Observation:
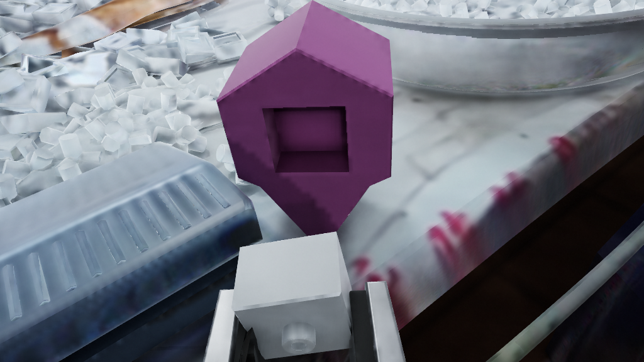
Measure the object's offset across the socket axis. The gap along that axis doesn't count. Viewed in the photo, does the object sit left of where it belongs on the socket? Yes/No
No
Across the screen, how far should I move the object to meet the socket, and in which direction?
3.2 mm to the left
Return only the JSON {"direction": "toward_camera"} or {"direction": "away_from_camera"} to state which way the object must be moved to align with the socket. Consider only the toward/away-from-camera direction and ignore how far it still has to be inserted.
{"direction": "toward_camera"}
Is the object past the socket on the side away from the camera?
Yes
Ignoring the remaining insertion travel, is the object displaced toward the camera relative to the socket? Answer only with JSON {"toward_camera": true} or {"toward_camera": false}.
{"toward_camera": false}
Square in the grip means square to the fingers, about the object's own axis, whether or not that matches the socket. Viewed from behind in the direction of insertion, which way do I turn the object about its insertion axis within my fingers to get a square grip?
Clockwise
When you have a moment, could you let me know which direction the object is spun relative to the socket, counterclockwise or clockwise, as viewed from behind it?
Counterclockwise
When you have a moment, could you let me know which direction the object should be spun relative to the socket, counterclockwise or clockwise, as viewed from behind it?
Clockwise
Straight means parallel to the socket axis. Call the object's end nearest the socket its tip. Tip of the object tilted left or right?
Left
